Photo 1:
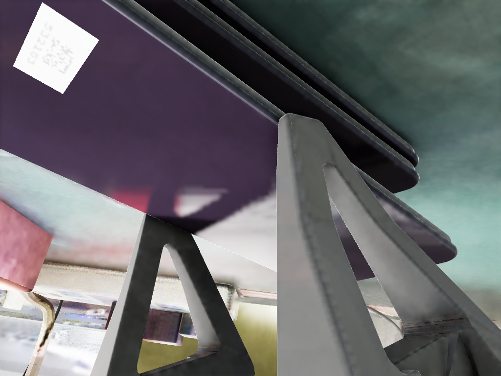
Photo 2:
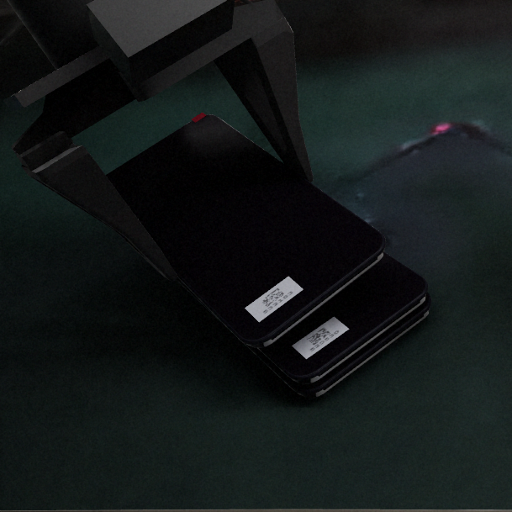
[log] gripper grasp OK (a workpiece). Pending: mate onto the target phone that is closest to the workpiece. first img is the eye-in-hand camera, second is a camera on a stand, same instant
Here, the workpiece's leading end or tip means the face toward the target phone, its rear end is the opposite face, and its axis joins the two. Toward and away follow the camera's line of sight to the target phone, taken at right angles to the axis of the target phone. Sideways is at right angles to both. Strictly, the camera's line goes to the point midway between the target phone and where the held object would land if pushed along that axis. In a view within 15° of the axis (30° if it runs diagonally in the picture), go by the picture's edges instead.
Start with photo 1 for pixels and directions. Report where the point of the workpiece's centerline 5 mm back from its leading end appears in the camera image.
[241, 192]
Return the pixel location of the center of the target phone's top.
[216, 128]
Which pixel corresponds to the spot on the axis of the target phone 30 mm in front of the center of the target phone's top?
[201, 199]
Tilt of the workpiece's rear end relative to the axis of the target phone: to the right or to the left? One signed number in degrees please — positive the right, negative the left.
0
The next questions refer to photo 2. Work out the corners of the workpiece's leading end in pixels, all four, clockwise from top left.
[100, 196], [213, 124], [391, 254], [259, 356]
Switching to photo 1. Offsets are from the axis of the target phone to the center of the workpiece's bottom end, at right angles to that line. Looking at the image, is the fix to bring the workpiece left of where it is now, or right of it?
The fix is to bring it left.
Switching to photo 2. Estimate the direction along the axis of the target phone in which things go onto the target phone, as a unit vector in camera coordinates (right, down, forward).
[0.18, 0.76, 0.63]
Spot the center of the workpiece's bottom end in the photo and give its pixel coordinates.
[232, 222]
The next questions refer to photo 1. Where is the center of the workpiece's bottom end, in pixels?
[242, 180]
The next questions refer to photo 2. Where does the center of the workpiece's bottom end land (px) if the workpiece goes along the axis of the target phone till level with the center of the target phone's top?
[246, 254]
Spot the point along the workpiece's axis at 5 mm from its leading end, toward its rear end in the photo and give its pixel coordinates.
[228, 215]
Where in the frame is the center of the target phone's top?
[270, 254]
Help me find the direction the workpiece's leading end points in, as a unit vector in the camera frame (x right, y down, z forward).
[0.21, 0.69, 0.69]
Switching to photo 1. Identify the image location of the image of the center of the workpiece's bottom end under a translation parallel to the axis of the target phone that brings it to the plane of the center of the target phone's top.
[250, 132]
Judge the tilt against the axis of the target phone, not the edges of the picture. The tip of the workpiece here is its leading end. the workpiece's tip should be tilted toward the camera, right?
yes
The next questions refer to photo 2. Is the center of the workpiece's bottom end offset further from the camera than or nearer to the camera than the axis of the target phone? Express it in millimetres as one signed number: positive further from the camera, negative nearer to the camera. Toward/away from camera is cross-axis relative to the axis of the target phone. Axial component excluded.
7
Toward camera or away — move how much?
7 mm toward the camera.
